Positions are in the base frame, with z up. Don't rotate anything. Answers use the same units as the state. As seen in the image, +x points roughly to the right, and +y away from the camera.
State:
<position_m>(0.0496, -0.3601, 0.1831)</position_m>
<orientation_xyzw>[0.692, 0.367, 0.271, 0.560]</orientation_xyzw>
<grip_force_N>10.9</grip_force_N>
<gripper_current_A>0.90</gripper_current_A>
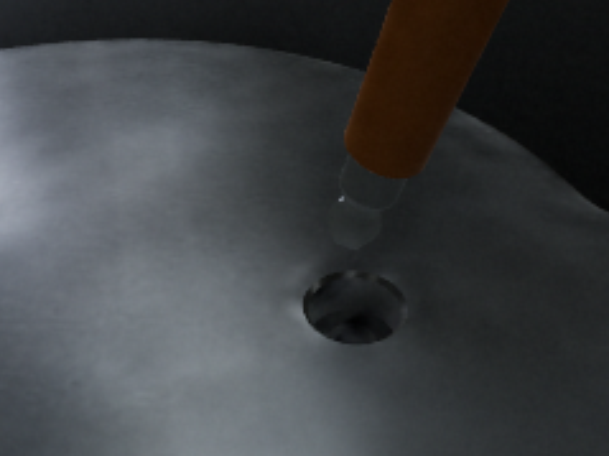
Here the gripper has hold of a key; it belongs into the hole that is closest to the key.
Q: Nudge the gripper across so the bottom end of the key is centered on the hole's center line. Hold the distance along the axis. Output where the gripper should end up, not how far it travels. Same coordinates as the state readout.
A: (0.0514, -0.3547, 0.1831)
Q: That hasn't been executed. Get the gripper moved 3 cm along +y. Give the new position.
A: (0.0496, -0.3301, 0.1831)
